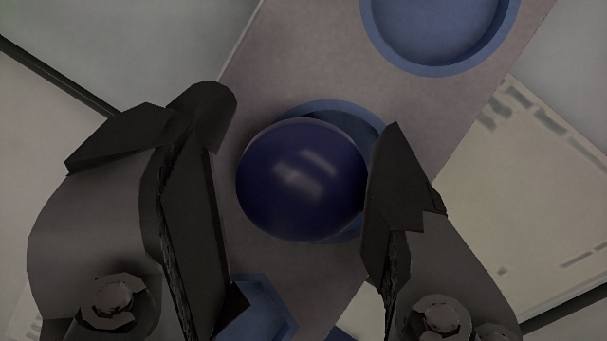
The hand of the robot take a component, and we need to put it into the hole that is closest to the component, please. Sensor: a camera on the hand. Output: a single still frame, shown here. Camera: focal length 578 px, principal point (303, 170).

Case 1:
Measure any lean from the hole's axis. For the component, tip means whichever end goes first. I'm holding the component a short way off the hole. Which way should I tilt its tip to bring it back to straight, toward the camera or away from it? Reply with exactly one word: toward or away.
away
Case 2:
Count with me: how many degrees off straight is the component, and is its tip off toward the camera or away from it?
6.5 degrees, toward the camera.
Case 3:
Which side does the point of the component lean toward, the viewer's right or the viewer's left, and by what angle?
The viewer's right, 5.4°
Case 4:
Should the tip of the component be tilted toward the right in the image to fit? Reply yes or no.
no
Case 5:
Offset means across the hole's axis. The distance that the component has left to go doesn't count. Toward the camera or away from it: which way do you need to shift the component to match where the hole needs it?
Away
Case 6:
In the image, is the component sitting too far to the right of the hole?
No
